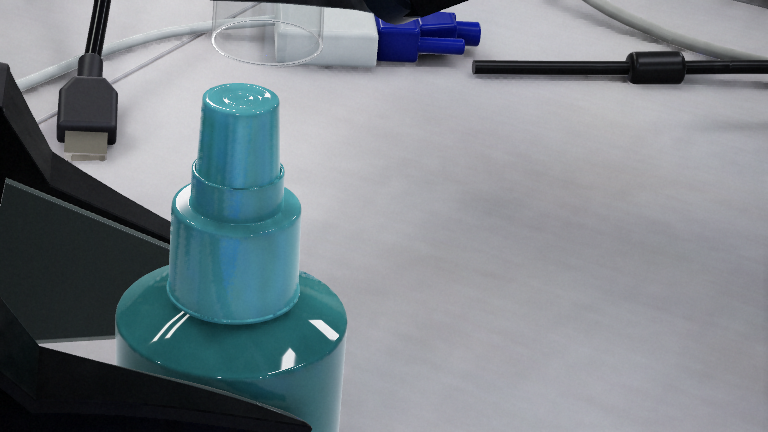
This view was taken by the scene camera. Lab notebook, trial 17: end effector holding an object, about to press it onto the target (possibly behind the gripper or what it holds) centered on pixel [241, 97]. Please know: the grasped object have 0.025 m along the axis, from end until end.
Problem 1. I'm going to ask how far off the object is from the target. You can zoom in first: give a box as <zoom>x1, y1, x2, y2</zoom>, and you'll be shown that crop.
<zoom>140, 0, 380, 240</zoom>
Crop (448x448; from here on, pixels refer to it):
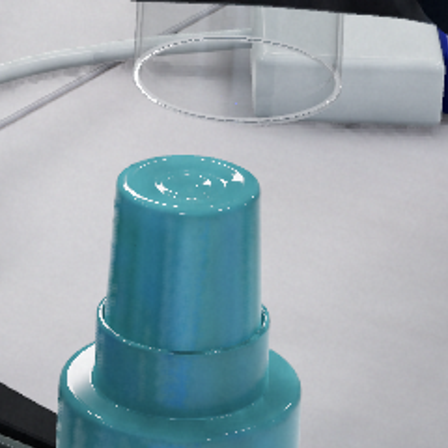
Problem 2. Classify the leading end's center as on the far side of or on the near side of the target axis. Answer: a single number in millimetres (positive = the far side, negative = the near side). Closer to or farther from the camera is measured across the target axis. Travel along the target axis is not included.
0.2
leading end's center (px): [237, 80]
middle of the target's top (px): [188, 181]
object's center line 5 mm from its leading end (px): [239, 33]
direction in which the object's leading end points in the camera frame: [-0.09, 0.86, 0.50]
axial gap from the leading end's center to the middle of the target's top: 11.0 mm
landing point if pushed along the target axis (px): [232, 182]
